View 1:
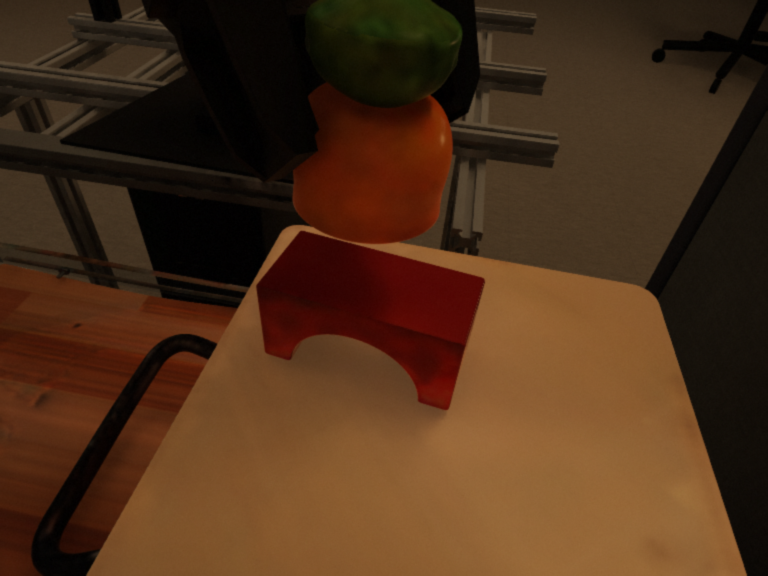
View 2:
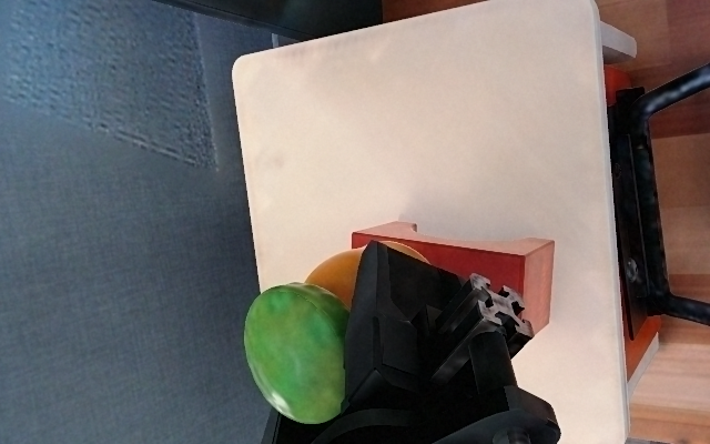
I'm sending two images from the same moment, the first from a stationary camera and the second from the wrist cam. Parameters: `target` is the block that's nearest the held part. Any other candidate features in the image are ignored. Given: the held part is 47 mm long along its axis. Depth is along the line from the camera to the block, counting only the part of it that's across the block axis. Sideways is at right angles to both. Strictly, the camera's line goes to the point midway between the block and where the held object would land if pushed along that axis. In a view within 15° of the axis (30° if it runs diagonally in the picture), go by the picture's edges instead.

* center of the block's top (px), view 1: (373, 280)
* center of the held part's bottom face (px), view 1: (366, 202)
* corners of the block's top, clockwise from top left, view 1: (299, 228), (486, 277), (466, 346), (253, 284)
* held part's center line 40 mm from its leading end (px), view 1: (383, 30)
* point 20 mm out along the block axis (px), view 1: (377, 223)
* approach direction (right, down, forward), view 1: [-0.06, 0.74, 0.67]
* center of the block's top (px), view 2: (428, 287)
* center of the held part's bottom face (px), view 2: (393, 305)
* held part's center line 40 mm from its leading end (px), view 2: (300, 352)
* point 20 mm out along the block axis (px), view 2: (396, 302)
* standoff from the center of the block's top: 26.6 mm
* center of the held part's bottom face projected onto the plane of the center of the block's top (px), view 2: (436, 284)
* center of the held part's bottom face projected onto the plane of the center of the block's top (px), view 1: (363, 281)

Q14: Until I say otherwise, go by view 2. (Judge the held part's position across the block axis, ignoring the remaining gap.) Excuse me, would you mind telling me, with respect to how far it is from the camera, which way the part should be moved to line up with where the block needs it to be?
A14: Farther from the camera

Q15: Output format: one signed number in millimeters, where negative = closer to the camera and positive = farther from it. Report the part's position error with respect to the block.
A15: -2.9

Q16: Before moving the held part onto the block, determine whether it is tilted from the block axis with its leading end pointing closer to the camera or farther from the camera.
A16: closer

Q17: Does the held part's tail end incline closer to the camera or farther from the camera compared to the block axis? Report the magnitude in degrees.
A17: farther, 3°

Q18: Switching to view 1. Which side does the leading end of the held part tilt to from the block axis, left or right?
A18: left

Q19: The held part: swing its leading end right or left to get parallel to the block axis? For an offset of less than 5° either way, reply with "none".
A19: none

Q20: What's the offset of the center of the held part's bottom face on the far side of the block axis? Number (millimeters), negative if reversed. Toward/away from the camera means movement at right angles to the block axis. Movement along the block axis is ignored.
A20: -0.4
